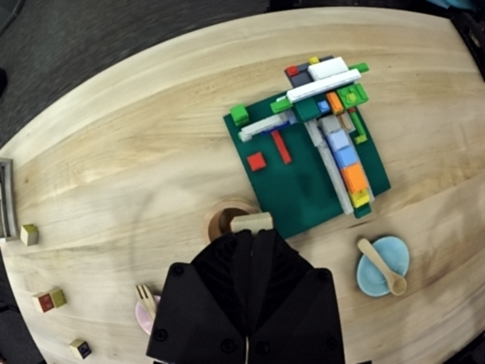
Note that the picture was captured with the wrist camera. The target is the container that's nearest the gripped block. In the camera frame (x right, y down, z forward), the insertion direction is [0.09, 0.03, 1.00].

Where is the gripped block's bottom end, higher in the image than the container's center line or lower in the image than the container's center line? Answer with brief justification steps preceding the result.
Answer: Leading end at (253, 231), container at (232, 232)
Gap along the axis ≈ 8.3 mm
Pushed straight in, it lands at (254, 229)
Its miss has a component of 3.4 px toward the top of the picture
Scale that way ≈ 1.11 px/mm
Offset = 3.4 / 1.11 = 3.1 mm
Answer: Higher

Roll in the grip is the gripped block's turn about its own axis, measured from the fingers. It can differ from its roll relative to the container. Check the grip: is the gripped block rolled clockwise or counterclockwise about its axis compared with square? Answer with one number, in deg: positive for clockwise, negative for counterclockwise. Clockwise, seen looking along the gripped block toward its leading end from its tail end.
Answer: -10

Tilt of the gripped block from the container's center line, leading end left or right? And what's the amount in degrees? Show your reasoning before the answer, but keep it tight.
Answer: Leading end at (253, 231)
20 mm back along its center line: (253, 237)
If it were straight, that would be at (252, 236)
The difference has a component of 1.0 px right
At about 1.34 px/mm, that's 1.0 / 1.34 = 0.7 mm
Its tail end leans asin(0.7 / 20) = 2° that way, so its leading end points left
Answer: 2° left
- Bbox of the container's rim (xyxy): [208, 207, 257, 256]
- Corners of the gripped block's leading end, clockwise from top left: (233, 216), (269, 211), (273, 245), (238, 249)
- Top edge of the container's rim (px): (232, 207)
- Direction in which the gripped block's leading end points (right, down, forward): [0.06, 0.01, 1.00]
